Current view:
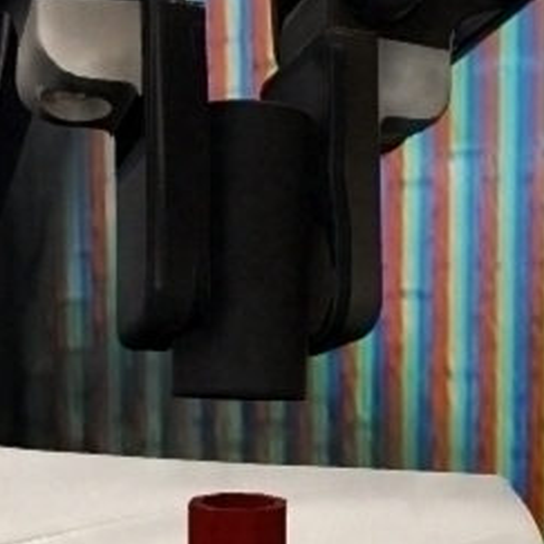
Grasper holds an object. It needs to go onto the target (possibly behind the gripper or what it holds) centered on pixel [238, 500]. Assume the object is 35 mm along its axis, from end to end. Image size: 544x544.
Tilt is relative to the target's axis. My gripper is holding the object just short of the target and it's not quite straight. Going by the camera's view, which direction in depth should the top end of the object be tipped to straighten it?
Toward the camera

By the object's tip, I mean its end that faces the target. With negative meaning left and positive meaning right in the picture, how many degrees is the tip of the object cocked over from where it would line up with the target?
-2°

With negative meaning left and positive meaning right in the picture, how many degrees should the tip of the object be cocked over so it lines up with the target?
2°

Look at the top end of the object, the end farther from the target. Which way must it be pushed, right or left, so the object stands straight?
Left
